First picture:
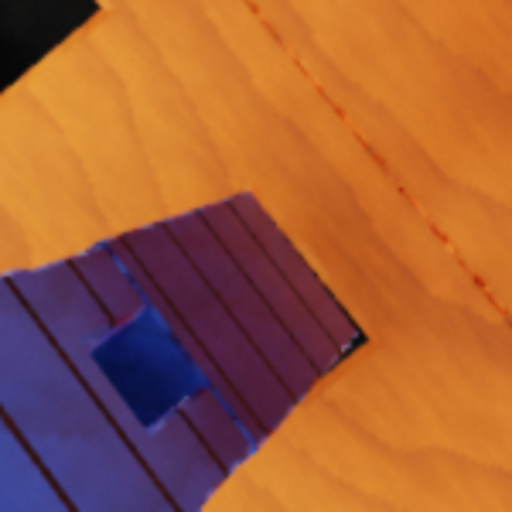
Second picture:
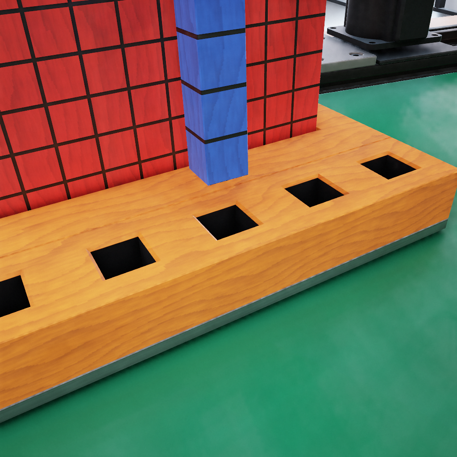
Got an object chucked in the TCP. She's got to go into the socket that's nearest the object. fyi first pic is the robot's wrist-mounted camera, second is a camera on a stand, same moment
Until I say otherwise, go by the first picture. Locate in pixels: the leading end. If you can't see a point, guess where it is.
(233, 315)
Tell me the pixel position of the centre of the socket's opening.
(239, 325)
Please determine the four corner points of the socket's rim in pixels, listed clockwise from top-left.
(105, 308), (252, 188), (376, 342), (226, 461)
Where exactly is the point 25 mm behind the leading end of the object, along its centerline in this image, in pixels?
(182, 349)
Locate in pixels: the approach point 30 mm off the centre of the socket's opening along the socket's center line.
(171, 372)
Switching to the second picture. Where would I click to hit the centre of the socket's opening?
(227, 219)
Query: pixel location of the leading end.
(218, 171)
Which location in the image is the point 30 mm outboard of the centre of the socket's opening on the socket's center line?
(223, 133)
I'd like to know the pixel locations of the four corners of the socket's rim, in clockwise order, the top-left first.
(193, 214), (235, 201), (261, 223), (217, 239)
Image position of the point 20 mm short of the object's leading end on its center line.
(214, 110)
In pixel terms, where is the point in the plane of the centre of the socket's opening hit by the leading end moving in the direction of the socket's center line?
(220, 214)
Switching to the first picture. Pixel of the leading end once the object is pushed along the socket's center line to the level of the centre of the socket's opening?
(264, 294)
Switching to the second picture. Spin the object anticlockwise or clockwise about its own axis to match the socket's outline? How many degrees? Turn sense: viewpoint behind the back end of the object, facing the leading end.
2° anticlockwise
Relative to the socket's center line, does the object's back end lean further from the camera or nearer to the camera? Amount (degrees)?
2° further
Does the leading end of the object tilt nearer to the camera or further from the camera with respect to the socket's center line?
Nearer
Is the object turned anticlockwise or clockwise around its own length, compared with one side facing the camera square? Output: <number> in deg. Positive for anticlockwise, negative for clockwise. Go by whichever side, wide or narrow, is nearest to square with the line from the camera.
25
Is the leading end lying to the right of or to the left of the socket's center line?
Left
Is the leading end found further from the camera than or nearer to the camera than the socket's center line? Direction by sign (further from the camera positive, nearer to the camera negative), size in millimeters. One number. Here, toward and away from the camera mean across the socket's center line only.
2.7
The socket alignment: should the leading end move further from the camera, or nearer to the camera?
Nearer
